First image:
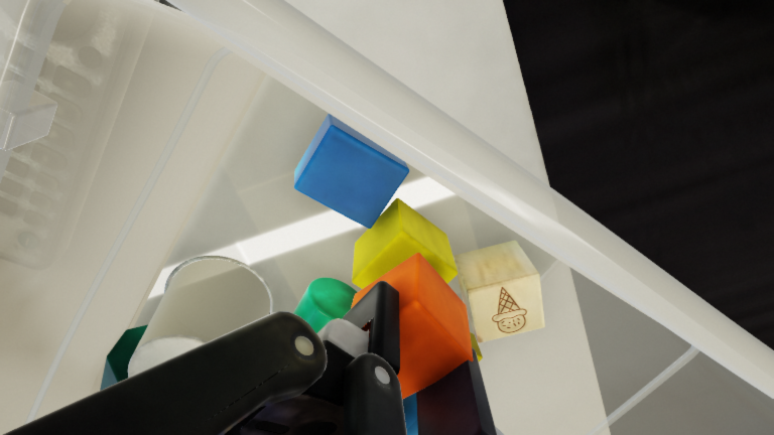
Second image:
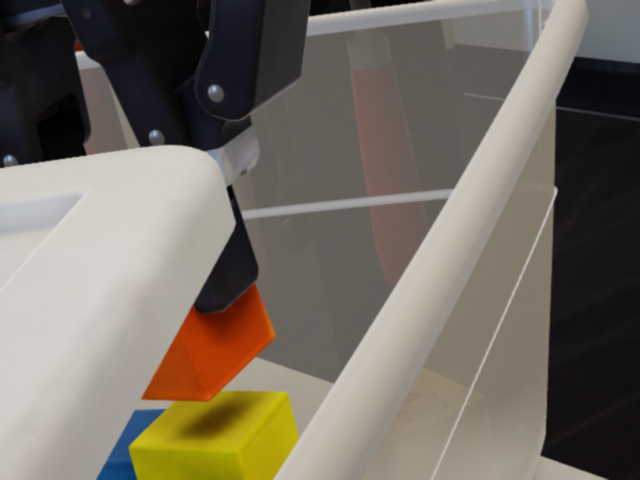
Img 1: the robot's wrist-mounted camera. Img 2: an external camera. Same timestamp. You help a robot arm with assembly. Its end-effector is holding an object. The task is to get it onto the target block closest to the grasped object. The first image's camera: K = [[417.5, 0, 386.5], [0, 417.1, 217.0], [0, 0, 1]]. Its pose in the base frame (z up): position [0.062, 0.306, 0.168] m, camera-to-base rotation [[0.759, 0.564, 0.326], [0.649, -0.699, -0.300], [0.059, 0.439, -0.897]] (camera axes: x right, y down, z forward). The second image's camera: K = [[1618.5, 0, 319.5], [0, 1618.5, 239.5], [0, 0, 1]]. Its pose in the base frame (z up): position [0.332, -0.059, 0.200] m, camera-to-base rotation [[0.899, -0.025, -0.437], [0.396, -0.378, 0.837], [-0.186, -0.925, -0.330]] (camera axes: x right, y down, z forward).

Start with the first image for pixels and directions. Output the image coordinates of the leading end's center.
(410, 299)

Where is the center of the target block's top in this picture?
(405, 278)

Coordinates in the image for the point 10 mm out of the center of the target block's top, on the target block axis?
(408, 294)

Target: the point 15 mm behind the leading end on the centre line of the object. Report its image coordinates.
(409, 327)

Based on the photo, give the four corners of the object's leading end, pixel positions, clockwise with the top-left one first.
(352, 293), (418, 250), (468, 304), (402, 342)

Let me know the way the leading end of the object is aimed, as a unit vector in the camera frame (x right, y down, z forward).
[0.07, -0.44, 0.89]

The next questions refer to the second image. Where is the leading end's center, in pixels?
(199, 368)

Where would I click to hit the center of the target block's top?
(209, 416)

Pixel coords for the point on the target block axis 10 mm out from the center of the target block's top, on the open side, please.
(200, 380)

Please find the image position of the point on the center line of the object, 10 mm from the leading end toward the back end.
(185, 332)

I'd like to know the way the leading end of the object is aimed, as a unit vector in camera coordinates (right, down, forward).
[0.31, 0.88, 0.36]

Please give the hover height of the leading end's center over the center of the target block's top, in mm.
13

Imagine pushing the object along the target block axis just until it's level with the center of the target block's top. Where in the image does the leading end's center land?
(210, 416)

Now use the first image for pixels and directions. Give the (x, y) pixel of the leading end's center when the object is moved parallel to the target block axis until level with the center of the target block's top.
(406, 278)

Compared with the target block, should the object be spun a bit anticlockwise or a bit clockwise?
anticlockwise

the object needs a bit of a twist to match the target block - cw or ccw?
ccw

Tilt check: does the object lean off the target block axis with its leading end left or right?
Right

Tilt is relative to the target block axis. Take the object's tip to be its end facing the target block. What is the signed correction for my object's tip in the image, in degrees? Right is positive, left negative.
-8°

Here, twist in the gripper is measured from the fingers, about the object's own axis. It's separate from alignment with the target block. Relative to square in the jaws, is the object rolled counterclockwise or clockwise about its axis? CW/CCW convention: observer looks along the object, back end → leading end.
Clockwise
